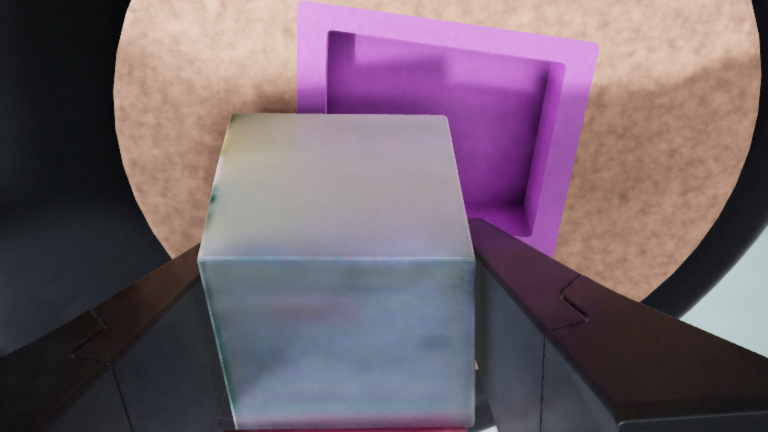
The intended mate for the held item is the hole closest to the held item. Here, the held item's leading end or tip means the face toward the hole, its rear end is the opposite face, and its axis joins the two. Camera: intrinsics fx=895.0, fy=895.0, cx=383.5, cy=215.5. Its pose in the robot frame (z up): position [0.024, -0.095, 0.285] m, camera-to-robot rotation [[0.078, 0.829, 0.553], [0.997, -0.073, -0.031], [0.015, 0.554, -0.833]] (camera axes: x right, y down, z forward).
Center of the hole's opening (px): (436,141)
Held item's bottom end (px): (346,192)
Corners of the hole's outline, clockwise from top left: (327,31), (575,55), (530,237), (312,219)
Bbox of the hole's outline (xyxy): [312, 31, 575, 237]
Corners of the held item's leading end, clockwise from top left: (231,112), (453,105), (448,264), (251,270)
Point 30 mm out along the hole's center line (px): (449,235)
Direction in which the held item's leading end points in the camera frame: [-0.03, -0.55, 0.83]
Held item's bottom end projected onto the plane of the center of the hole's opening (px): (346,181)

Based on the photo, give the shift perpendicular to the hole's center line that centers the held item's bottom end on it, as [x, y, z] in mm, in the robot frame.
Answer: [-7.2, 17.1, 0.0]

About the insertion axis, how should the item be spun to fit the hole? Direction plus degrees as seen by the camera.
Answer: CW 7°

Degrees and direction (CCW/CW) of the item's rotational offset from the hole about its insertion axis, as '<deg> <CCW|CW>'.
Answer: 7 CCW

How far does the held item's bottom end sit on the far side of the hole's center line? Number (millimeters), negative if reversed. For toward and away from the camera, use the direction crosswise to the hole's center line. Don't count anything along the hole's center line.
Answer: 8

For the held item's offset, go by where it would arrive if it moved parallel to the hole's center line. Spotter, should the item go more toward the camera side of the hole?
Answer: Yes

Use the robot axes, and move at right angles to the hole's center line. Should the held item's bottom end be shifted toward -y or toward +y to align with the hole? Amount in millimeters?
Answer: 17 mm +y

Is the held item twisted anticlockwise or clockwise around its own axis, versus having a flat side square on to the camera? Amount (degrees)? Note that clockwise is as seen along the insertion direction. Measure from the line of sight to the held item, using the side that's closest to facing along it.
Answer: 3° anticlockwise
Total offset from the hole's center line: 19 mm
